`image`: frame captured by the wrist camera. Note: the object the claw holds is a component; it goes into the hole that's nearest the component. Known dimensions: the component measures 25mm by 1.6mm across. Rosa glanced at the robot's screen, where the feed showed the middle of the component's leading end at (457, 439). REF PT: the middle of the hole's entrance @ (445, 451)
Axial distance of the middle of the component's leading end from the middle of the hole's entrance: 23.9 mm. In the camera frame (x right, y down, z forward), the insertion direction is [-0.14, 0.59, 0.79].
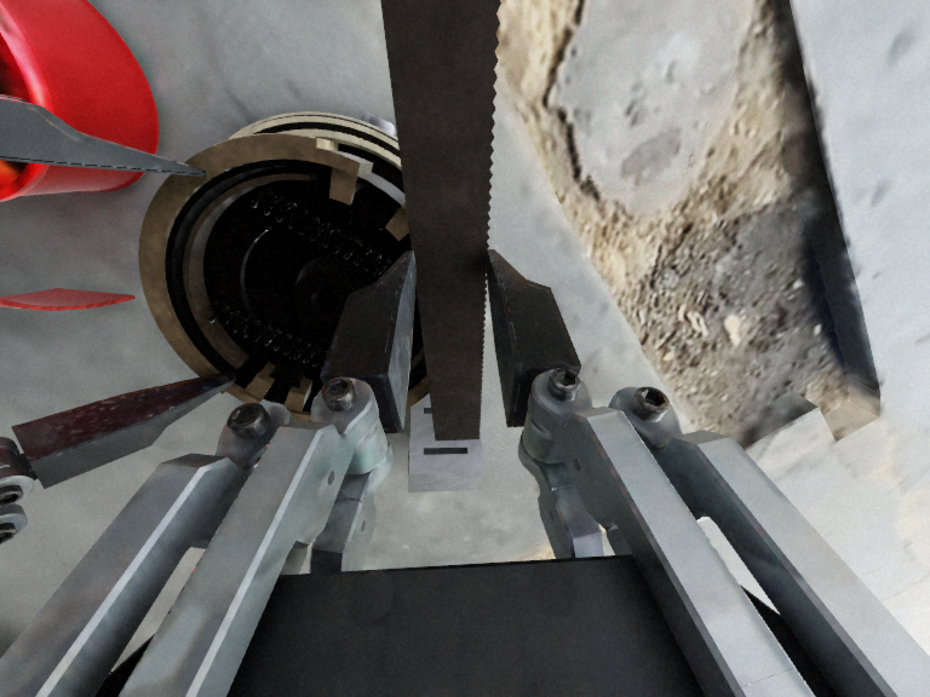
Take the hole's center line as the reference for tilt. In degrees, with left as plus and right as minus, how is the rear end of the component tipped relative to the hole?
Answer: +10°
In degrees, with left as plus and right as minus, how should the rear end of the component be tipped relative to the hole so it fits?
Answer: -10°
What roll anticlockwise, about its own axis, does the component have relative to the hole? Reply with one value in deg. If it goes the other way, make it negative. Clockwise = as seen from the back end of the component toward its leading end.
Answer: -2
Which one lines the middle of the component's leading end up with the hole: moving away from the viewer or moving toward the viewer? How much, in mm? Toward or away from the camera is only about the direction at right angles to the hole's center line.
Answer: away, 0.1 mm
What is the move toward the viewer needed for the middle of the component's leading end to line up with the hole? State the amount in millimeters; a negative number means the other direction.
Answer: -0.1
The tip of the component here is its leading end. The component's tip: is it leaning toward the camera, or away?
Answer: toward
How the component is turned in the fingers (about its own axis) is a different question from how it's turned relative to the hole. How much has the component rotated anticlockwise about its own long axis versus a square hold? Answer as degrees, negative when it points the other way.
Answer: 0
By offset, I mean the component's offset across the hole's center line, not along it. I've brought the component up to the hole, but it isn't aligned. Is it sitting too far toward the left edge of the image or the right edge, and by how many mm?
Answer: The right edge, 4.6 mm
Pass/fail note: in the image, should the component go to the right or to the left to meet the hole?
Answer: To the left
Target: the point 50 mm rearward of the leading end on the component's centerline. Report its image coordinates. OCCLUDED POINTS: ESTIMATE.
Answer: (455, 380)
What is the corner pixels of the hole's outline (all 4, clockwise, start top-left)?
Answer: (423, 448), (467, 447), (467, 453), (423, 454)
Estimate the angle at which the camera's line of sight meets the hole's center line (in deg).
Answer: 20°
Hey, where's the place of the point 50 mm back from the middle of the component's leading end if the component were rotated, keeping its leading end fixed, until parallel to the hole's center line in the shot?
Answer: (470, 396)
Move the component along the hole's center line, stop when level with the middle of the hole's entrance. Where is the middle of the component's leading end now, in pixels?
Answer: (452, 453)
